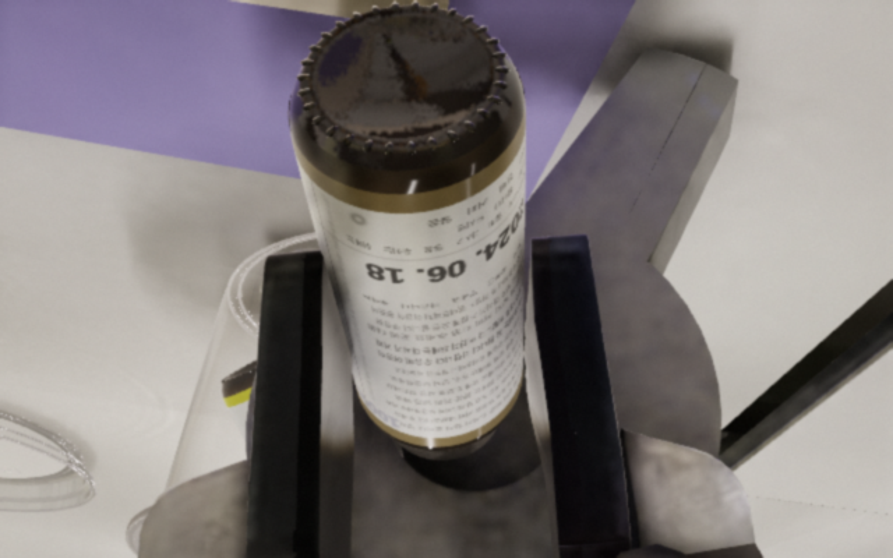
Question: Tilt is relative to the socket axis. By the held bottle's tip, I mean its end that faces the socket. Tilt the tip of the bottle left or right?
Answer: Right

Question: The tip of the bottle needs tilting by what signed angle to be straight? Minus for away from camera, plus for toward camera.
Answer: -3°

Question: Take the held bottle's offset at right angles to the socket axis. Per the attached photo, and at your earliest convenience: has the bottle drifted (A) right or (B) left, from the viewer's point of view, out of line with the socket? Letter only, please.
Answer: B

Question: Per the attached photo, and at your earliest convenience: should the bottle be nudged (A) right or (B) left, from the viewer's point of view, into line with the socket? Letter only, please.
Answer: A
